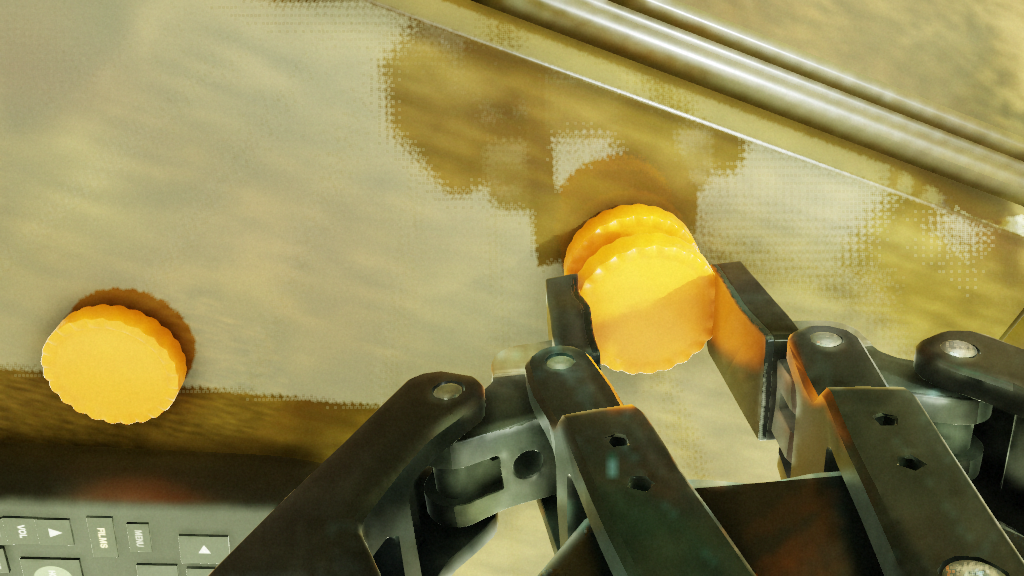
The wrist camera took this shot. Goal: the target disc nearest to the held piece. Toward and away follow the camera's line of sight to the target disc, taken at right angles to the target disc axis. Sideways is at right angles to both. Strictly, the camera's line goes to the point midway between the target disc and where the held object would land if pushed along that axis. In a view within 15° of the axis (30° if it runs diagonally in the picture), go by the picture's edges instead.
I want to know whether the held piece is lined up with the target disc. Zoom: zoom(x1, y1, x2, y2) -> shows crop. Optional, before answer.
zoom(500, 120, 730, 350)
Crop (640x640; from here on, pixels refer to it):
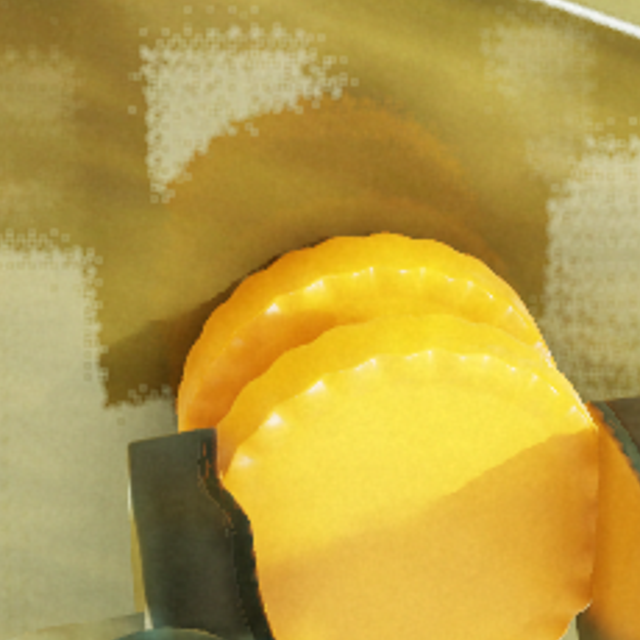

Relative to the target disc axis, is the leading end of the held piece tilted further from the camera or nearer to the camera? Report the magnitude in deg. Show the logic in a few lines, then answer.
Leading end at (395, 493)
10 mm back along its center line: (421, 560)
If it were straight, that would be at (419, 563)
The difference has a component of 1.9 px nearer to the camera
At about 10.96 px/mm, that's 1.9 / 10.96 = 0.2 mm
Its tail end leans asin(0.2 / 10) = 1° that way, so its leading end points further from the camera
So: further, 1 deg

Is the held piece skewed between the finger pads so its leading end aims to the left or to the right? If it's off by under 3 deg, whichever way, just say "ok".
ok

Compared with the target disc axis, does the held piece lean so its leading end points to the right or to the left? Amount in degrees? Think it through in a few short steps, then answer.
Leading end at (395, 493)
10 mm back along its center line: (421, 560)
If it were straight, that would be at (419, 563)
The difference has a component of 2.5 px to the right
At about 13.53 px/mm, that's 2.5 / 13.53 = 0.2 mm
Its tail end leans asin(0.2 / 10) = 1° that way, so its leading end points to the left
So: left, 1 deg

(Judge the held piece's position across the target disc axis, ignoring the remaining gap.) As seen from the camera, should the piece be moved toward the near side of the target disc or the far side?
far

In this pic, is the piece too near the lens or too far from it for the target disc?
Too near
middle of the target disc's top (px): (375, 440)
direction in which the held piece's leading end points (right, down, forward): [-0.05, -0.49, 0.87]
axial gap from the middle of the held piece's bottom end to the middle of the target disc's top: 11.1 mm
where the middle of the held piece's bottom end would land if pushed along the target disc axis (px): (370, 423)
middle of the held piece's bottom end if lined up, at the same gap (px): (399, 510)
